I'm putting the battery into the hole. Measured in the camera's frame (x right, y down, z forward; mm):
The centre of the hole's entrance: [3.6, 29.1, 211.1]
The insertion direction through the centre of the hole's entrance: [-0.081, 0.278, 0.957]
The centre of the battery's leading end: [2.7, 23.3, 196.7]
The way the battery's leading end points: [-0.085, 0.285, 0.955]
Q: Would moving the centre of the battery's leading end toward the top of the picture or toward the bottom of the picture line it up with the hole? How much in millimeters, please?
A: 1.5 mm down
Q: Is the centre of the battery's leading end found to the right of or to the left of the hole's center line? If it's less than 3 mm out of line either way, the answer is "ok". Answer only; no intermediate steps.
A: ok
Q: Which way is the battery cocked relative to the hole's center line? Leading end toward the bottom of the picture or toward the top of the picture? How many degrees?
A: 0 degrees
